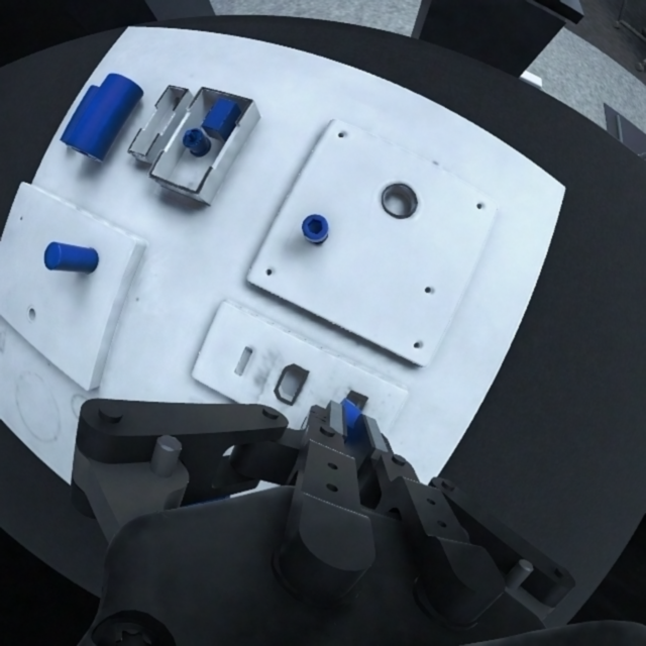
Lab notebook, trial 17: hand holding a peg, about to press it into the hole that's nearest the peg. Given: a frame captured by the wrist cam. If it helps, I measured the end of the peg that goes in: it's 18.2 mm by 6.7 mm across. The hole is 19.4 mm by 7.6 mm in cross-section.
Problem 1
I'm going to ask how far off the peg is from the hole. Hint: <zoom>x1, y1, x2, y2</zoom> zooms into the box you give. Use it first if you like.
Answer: <zoom>290, 350, 400, 460</zoom>
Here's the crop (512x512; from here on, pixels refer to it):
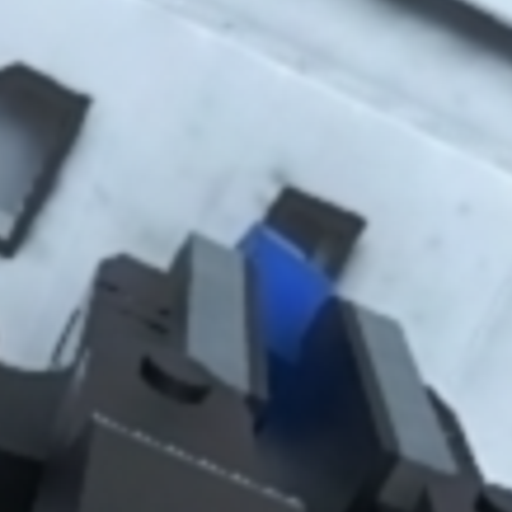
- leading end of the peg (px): (230, 298)
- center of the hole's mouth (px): (280, 288)
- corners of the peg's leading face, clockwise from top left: (257, 218), (305, 253), (203, 374), (155, 341)
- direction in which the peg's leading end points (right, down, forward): [0.02, -0.05, 1.00]
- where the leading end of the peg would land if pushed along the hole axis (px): (227, 260)
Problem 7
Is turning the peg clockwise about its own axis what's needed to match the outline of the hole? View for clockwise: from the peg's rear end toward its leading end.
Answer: no
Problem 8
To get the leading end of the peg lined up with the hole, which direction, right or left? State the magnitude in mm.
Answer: right, 5.9 mm
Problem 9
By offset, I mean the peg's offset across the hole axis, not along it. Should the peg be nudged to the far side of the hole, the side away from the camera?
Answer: Yes
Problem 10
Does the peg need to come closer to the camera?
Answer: No.
